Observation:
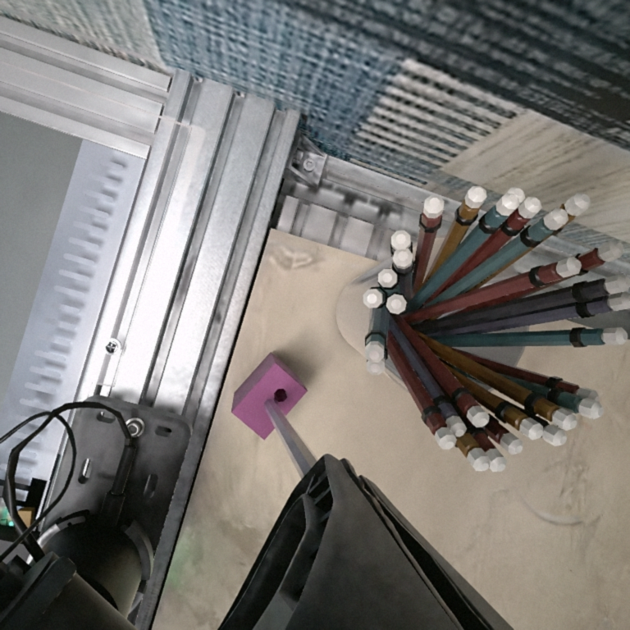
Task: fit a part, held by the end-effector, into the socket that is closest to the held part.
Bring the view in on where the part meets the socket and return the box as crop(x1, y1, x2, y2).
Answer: crop(210, 370, 310, 470)
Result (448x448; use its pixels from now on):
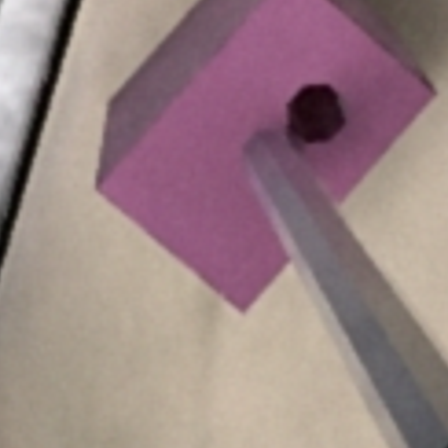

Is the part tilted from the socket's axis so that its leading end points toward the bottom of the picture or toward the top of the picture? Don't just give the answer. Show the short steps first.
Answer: Leading end at (267, 154)
50 mm back along its center line: (309, 221)
If it were straight, that would be at (289, 261)
The difference has a component of 39.0 px toward the top of the picture
At about 9.4 px/mm, that's 39.0 / 9.4 = 4.1 mm
Its back end leans asin(4.1 / 50) = 5° that way, so its leading end points toward the bottom of the picture
Answer: Down

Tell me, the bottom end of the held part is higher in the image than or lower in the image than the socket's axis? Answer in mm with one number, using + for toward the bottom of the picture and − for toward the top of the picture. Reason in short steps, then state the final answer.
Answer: Leading end at (267, 154), socket at (316, 113)
Gap along the axis ≈ 3.0 mm
Pushed straight in, it lands at (266, 149)
Its miss has a component of 34.4 px toward the bottom of the picture
Scale that way ≈ 7.56 px/mm
Offset = 34.4 / 7.56 = 4.6 mm
Answer: +4.6

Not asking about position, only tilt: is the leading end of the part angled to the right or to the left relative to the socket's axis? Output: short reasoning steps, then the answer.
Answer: Leading end at (267, 154)
50 mm back along its center line: (309, 221)
If it were straight, that would be at (289, 261)
The difference has a component of 20.1 px to the right
At about 9.5 px/mm, that's 20.1 / 9.5 = 2.1 mm
Its back end leans asin(2.1 / 50) = 2° that way, so its leading end points to the left
Answer: Left

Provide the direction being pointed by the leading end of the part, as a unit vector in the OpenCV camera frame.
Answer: [-0.19, 0.05, 0.98]

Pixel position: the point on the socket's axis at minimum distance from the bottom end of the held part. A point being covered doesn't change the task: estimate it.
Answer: (318, 118)
